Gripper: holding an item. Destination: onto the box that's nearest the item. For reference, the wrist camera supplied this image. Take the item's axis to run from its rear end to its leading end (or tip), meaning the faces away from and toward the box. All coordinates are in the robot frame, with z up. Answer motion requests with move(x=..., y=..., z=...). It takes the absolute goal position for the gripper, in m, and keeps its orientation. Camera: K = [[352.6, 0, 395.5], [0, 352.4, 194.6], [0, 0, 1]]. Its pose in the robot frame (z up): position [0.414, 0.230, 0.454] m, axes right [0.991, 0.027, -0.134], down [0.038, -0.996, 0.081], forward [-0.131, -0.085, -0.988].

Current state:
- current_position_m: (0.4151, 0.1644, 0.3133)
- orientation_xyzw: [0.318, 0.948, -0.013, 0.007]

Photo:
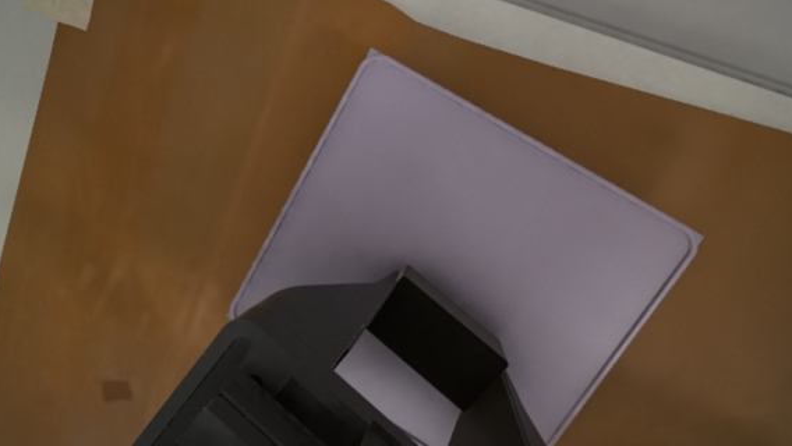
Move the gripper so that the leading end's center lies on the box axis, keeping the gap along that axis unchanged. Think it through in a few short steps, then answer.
Now at (0.4151, 0.1644, 0.3133)
Move by (0.0020, 0.0171, 0.0000)
x: 0.4151 + 0.0020 = 0.4171
y: 0.1644 + 0.0171 = 0.1815
z: 0.3133 + 0.0000 = 0.3133
So: move(x=0.4171, y=0.1815, z=0.3133)

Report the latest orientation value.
[0.318, 0.948, -0.013, 0.007]

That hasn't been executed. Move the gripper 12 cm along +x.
move(x=0.5351, y=0.1644, z=0.3133)
